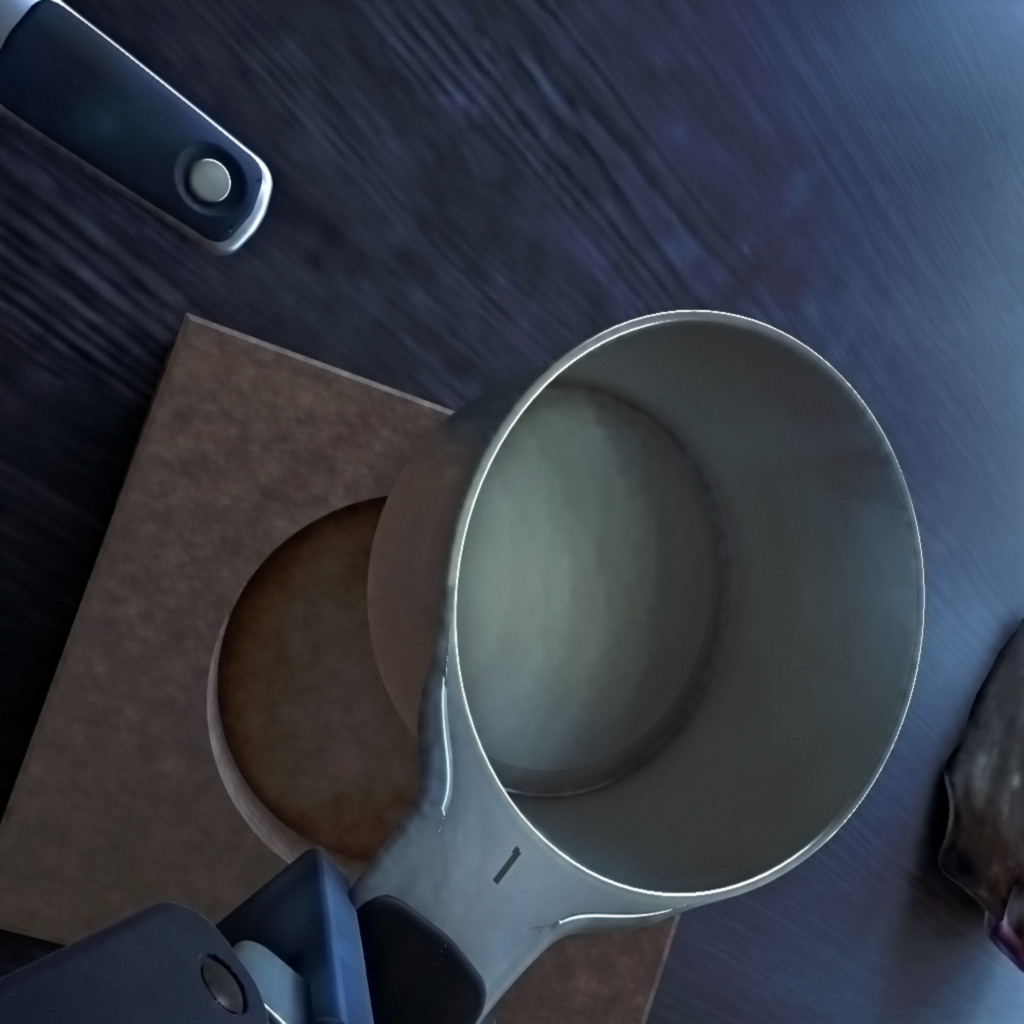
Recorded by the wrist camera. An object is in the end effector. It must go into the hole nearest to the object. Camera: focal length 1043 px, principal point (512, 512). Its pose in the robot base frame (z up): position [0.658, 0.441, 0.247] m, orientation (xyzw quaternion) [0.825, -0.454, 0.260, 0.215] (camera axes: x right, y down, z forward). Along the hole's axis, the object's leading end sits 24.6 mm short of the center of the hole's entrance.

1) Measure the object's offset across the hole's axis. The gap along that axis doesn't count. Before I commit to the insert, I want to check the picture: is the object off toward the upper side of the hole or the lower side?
It's off toward the upper side in the picture.
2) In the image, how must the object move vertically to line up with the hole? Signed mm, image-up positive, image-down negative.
-23.7 mm
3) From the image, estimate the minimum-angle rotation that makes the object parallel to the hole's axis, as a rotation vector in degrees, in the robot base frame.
[-14, -9, 2]
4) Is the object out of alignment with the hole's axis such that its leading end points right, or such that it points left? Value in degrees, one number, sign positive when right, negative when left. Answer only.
-17
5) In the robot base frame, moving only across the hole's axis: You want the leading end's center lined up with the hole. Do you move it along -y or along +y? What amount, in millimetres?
6.5 mm +y
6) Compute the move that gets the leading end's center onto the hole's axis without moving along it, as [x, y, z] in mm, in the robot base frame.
[-32.5, 6.5, -8.9]
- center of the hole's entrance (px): (417, 696)
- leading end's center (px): (563, 588)
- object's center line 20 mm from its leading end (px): (623, 594)
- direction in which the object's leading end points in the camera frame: [-0.46, 0.01, 0.89]
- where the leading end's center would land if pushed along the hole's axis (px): (535, 579)
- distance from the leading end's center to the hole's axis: 34.3 mm
